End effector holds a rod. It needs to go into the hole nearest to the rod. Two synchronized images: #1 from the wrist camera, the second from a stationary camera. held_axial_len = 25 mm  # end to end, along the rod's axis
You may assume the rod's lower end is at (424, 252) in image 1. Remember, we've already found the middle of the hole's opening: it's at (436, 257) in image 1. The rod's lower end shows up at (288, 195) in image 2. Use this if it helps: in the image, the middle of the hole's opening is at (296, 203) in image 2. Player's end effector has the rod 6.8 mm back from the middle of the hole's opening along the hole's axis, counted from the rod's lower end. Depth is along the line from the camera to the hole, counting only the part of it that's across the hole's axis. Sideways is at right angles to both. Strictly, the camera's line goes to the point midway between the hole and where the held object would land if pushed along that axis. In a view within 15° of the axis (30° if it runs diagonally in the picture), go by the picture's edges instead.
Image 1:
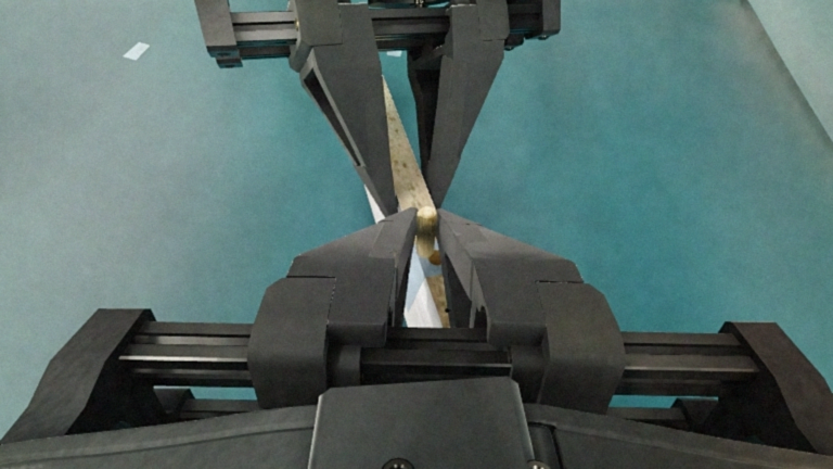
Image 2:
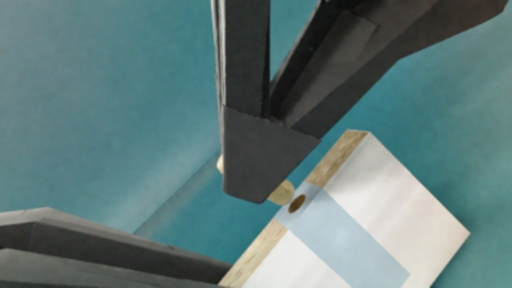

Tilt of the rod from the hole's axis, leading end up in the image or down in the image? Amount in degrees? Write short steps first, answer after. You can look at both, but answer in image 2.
Leading end at (288, 195)
10 mm back along its center line: (262, 181)
If it were straight, that would be at (265, 175)
The difference has a component of 5.6 px down in the image
At about 3.26 px/mm, that's 5.6 / 3.26 = 1.7 mm
Its rear end leans asin(1.7 / 10) = 10° that way, so its leading end points up in the image
=> up, 10 deg
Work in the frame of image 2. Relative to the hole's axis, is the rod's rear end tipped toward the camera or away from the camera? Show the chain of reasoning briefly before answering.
Leading end at (288, 195)
10 mm back along its center line: (262, 181)
If it were straight, that would be at (265, 175)
The difference has a component of 1.0 px toward the camera
At about 1.01 px/mm, that's 1.0 / 1.01 = 1.0 mm
Its rear end leans asin(1.0 / 10) = 6° that way, so its leading end points away from the camera
=> toward
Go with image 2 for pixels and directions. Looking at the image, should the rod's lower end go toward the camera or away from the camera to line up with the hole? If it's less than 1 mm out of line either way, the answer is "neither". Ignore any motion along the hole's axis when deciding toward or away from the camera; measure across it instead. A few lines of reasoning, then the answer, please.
Image 2: leading end at (288, 195), hole at (296, 203)
Image 1: leading end at (424, 252), hole at (436, 257)
Let g be the gap along the axis, d the offset away from image 2's camera, and s the offset downward in image 2
s ≈ -0.1 mm
In image 2 it looks 3.6 mm out along the axis: 0.92 g + 0.39 d = 3.6
In image 1 it looks -5.5 mm across the axis (right is positive): 0.82 d - 0.57 s = -5.5
Solving: g = 6.8 mm, d = -6.8 mm
=> away
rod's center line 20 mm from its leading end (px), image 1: (426, 220)
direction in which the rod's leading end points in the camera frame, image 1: [-0.03, 0.65, 0.76]
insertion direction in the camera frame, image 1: [-0.17, 0.53, 0.83]
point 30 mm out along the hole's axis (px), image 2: (229, 145)
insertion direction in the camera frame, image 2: [0.72, 0.64, 0.25]
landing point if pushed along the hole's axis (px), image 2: (303, 209)
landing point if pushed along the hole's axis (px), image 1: (421, 259)
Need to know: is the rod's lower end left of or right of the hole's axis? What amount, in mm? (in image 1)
left, 5.6 mm
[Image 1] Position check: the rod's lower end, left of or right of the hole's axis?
left
